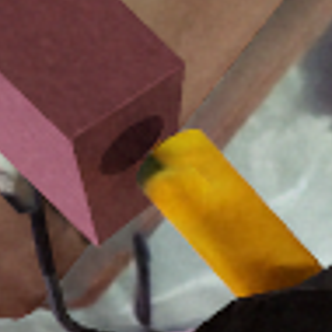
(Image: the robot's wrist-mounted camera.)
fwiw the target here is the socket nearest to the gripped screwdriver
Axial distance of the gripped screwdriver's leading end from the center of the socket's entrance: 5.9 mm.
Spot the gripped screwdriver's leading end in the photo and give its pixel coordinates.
[156, 142]
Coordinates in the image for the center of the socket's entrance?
[132, 146]
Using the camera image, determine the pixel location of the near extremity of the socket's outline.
[119, 134]
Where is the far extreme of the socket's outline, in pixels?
[143, 156]
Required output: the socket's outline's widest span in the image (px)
82
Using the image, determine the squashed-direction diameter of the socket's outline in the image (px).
32
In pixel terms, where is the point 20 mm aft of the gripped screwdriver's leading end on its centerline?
[215, 209]
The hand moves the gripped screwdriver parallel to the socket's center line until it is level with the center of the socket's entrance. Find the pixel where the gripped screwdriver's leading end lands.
[136, 123]
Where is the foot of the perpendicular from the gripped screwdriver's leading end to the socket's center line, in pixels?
[151, 164]
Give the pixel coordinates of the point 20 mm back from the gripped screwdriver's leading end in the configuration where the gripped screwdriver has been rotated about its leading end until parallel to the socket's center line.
[222, 206]
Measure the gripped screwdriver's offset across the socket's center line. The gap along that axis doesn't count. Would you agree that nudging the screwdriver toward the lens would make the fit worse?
Yes
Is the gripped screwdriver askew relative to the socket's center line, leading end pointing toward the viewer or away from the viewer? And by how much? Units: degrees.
4 degrees away
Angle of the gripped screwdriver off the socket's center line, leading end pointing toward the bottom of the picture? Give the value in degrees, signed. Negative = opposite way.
-4
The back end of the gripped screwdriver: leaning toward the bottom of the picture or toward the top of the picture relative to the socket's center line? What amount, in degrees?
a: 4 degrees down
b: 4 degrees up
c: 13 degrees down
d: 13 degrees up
a
